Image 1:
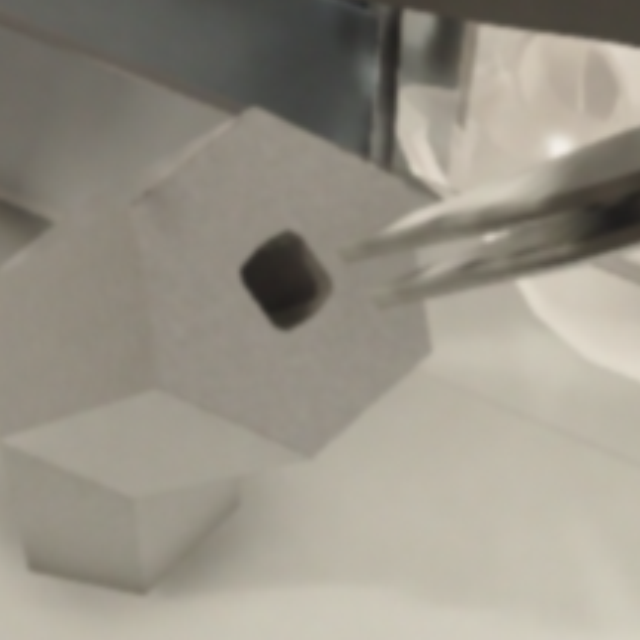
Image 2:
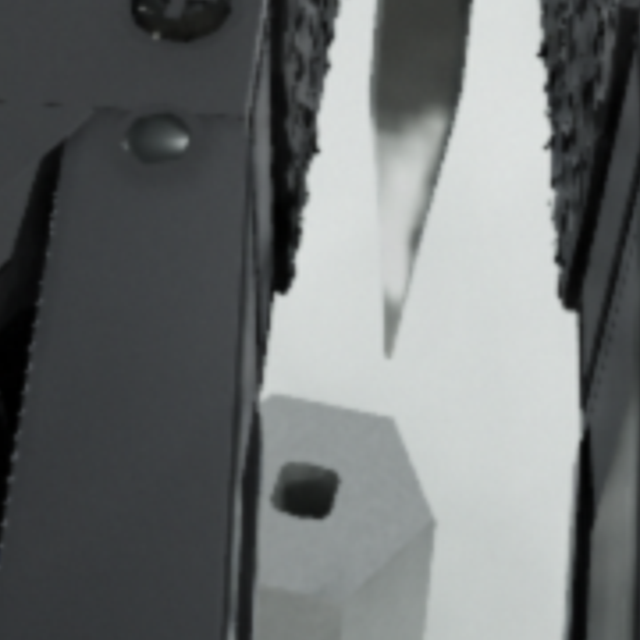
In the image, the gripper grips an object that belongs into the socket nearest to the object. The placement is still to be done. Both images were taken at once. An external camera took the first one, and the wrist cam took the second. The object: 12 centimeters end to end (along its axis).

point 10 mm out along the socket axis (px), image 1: (333, 262)
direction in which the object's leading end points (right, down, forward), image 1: [-0.44, 0.13, 0.89]
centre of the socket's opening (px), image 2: (305, 490)
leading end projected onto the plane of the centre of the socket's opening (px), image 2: (379, 515)
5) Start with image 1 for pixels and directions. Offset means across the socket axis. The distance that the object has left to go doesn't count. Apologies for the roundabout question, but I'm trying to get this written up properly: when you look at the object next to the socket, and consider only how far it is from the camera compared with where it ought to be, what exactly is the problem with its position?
It's too close to the camera
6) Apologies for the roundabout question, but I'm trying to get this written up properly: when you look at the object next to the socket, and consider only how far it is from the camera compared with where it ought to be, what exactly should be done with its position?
Move it farther from the camera
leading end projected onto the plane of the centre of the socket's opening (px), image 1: (204, 331)
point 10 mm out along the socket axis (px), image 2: (307, 438)
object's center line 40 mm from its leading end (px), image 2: (418, 61)
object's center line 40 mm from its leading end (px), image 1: (636, 188)
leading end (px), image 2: (392, 338)
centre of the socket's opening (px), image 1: (287, 280)
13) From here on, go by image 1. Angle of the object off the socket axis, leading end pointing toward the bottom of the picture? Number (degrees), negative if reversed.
-1.2
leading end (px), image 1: (359, 275)
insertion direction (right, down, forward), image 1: [-0.44, 0.15, 0.89]
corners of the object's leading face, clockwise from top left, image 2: (392, 318), (403, 320), (393, 360), (382, 357)
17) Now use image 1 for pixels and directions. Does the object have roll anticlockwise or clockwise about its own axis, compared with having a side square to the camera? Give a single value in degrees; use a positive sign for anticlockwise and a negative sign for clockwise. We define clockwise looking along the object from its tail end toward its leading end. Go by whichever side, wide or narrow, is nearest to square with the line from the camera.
21.7
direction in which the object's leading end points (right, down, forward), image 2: [-0.06, 0.85, 0.53]
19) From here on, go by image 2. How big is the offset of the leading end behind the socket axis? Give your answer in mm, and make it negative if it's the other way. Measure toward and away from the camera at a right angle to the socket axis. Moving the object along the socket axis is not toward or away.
-3.3
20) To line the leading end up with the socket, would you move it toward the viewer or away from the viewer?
away
